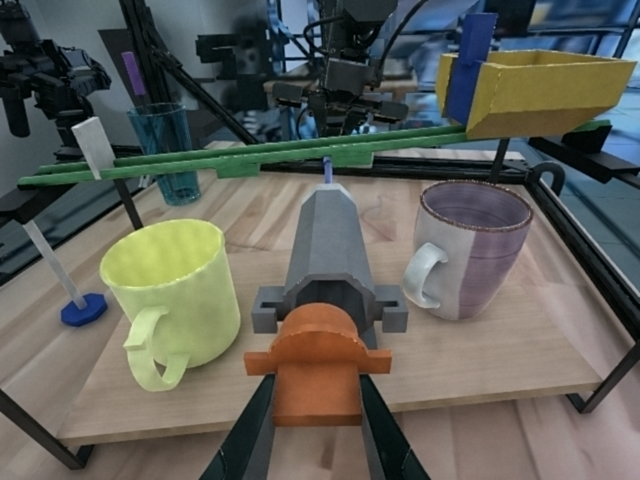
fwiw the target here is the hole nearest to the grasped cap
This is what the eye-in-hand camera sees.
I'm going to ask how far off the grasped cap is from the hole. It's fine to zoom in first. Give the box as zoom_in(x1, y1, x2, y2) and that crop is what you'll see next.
zoom_in(190, 240, 430, 480)
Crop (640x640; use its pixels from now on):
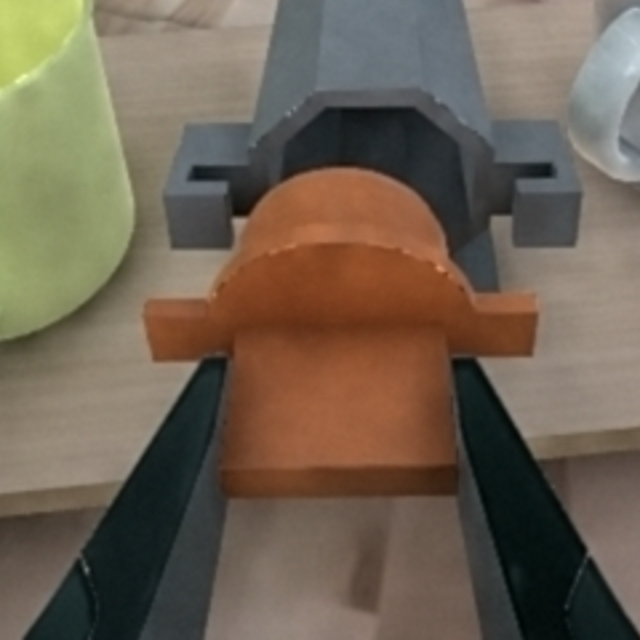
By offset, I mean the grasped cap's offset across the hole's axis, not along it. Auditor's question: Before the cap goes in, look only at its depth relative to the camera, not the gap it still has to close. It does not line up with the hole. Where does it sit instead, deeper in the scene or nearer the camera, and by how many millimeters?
Deeper in the scene, 3.0 mm
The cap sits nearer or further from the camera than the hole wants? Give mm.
Further, 3.0 mm.
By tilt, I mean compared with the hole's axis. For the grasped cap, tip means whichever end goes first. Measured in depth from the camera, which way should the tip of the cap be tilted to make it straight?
Away from the camera
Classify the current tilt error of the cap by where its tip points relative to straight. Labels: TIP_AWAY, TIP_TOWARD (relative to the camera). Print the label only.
TIP_TOWARD
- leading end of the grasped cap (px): (342, 238)
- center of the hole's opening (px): (371, 190)
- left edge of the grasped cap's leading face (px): (245, 237)
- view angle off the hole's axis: 40°
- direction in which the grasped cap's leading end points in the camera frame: [0.01, -0.52, 0.86]
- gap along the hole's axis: 10.1 mm
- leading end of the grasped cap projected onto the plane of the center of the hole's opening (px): (343, 202)
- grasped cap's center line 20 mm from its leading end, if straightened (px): (339, 321)
